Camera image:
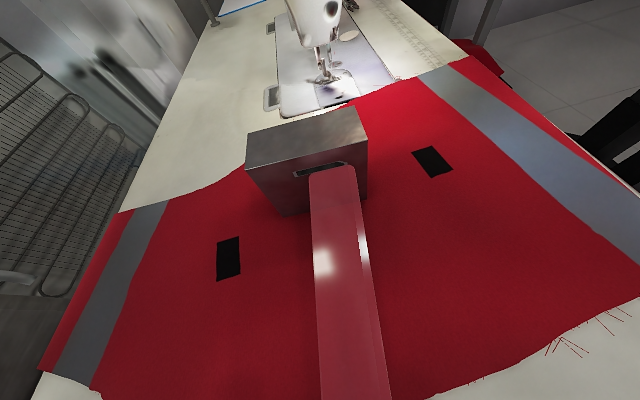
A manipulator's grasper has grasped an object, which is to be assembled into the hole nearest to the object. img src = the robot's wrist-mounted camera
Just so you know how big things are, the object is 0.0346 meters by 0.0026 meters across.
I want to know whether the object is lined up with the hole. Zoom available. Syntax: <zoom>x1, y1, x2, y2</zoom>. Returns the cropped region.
<zoom>220, 70, 540, 390</zoom>
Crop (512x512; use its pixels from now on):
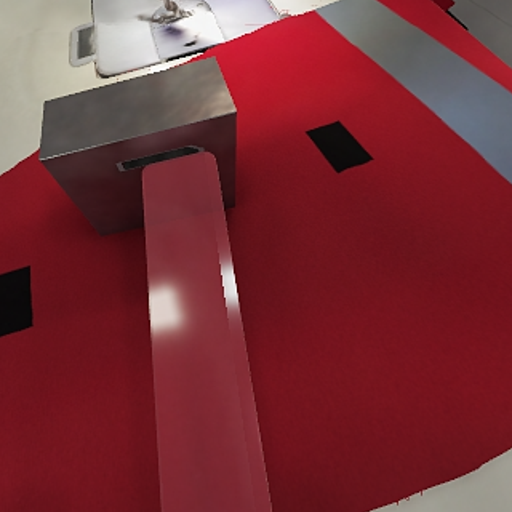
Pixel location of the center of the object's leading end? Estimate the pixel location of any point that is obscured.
(177, 159)
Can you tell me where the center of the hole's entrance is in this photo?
(160, 157)
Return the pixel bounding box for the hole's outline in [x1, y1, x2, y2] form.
[121, 147, 198, 169]
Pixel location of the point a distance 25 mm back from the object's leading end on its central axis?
(182, 209)
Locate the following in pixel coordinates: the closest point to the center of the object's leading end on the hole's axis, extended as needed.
(162, 168)
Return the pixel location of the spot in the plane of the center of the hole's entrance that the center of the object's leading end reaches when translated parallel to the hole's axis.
(174, 147)
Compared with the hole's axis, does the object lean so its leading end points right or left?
Right
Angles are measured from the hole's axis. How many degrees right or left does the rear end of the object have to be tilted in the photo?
5° right.
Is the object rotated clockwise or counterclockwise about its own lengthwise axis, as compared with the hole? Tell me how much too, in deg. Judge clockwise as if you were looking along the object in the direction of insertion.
9° counterclockwise
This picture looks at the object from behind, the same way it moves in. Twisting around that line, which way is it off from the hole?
Counterclockwise.
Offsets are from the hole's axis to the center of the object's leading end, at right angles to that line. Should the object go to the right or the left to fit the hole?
It should go to the left.
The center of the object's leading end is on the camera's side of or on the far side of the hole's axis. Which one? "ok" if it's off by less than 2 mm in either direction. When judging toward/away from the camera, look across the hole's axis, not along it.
Camera's side
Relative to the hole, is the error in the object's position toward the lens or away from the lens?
Toward the lens
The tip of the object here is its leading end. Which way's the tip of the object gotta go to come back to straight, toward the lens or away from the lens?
Away
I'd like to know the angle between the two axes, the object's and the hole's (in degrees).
11
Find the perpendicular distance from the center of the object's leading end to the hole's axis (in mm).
8.9
